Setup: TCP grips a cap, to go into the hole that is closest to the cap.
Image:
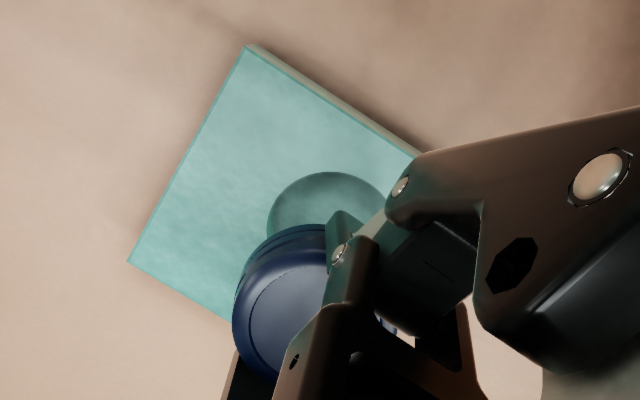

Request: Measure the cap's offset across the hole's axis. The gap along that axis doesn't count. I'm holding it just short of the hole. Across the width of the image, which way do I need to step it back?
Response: To the right.

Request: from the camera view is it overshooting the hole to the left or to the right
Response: to the left

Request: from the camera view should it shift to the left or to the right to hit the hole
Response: to the right

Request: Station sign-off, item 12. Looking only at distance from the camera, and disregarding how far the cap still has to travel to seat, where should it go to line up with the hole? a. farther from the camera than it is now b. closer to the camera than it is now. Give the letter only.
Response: b

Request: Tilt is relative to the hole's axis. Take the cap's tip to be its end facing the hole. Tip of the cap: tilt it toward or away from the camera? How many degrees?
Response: Toward, 3.6°

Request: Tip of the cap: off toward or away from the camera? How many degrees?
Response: Away, 3.6°

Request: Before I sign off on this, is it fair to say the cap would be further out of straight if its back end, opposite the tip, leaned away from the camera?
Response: No

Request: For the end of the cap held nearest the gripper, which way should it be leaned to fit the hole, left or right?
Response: left

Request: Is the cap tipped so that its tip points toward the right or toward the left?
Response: Its tip points toward the left.
